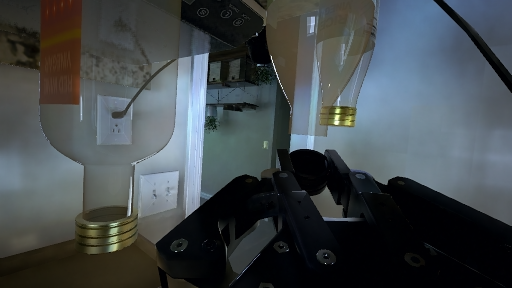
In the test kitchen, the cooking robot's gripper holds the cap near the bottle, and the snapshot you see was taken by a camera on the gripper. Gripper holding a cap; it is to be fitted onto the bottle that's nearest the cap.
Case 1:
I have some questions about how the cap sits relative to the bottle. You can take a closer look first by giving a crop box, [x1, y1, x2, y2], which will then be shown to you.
[270, 120, 370, 220]
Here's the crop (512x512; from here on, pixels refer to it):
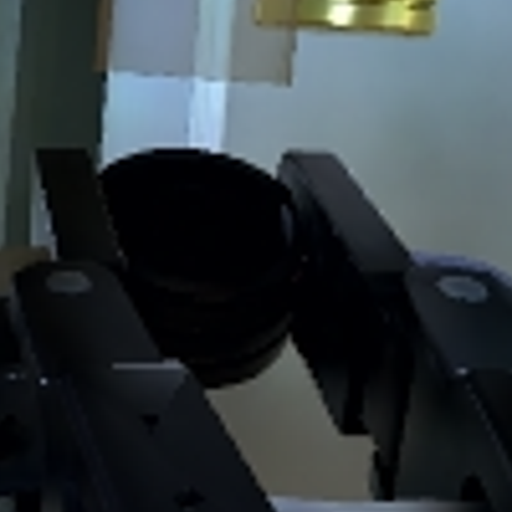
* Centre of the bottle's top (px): (191, 77)
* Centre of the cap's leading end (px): (195, 214)
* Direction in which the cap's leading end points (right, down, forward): [0.00, -0.81, -0.59]
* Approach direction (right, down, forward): [0.07, -1.00, -0.06]
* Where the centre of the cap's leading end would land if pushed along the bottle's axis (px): (207, 78)
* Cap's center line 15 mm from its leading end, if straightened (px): (185, 327)
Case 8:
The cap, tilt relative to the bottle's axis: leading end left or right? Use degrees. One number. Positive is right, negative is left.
3.2
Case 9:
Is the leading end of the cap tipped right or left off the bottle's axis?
Right
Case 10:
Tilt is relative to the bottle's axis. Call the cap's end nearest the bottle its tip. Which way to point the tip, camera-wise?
Away from the camera.
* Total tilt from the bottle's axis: 32.6 degrees
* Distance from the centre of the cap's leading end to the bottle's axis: 2.1 mm
